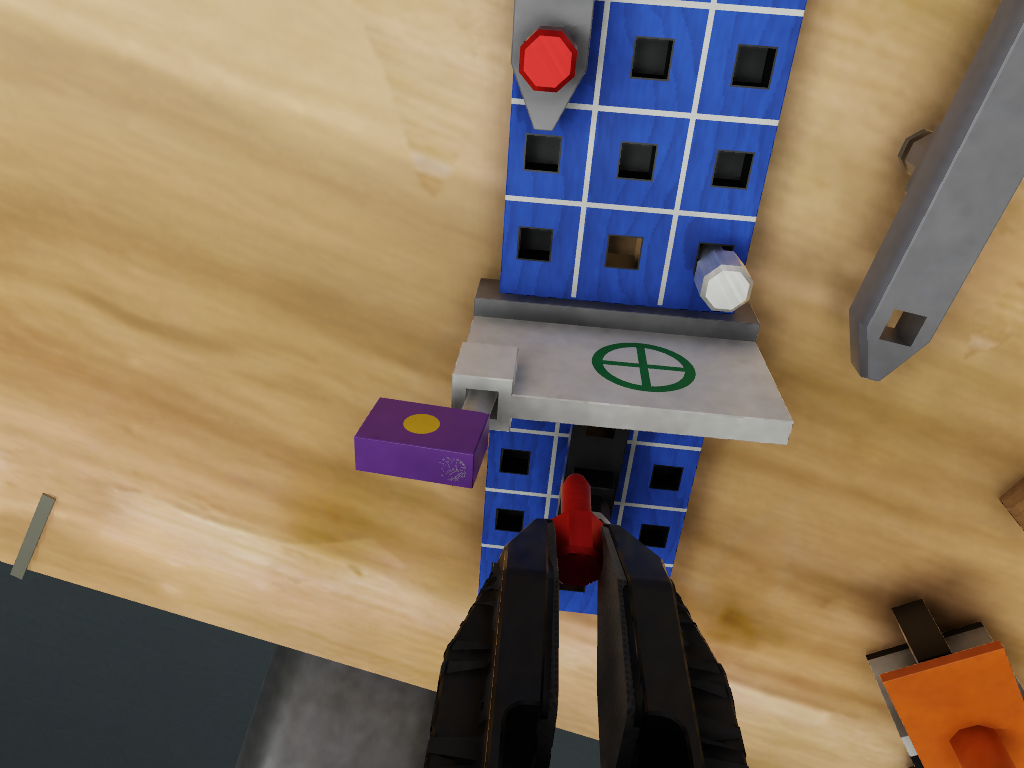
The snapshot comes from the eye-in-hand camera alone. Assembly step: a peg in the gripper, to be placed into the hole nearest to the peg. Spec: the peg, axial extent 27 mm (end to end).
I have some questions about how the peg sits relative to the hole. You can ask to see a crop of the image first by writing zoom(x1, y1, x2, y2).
zoom(380, 270, 700, 590)
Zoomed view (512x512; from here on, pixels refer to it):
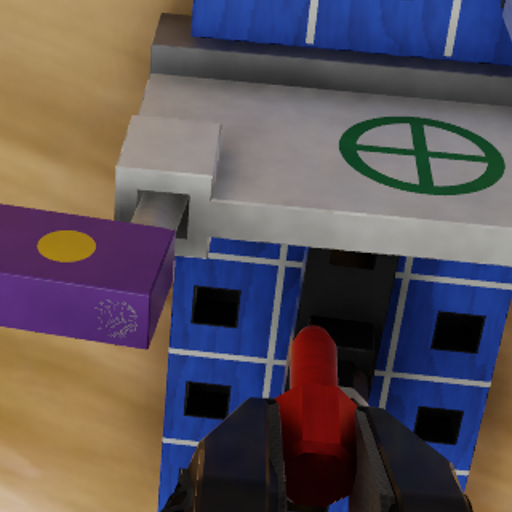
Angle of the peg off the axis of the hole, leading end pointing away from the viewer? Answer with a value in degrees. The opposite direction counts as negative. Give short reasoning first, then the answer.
If it were straight, the peg would be seen about 36° from end-on
It's seen about 40° from end-on
Its back end leans 40 - 36 = 4° away from the viewer, so its leading end points toward the viewer
Answer: -4
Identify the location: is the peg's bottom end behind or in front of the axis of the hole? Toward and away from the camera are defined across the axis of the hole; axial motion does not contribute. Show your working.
Leading end at [313, 335], hole at [355, 248]
Gap along the axis ≈ 31.0 mm
Pushed straight in, it lands at [313, 221]
Its miss has a component of 27.2 px toward the viewer
Scale that way ≈ 5.19 px/mm
Offset = 27.2 / 5.19 = 5.2 mm
Answer: In front
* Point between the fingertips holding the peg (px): [313, 414]
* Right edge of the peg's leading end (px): [331, 335]
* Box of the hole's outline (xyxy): [328, 225, 382, 270]
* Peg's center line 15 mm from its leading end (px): [314, 410]
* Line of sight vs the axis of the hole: 32°
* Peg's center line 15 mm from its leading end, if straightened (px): [313, 404]
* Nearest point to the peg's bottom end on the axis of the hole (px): [361, 364]
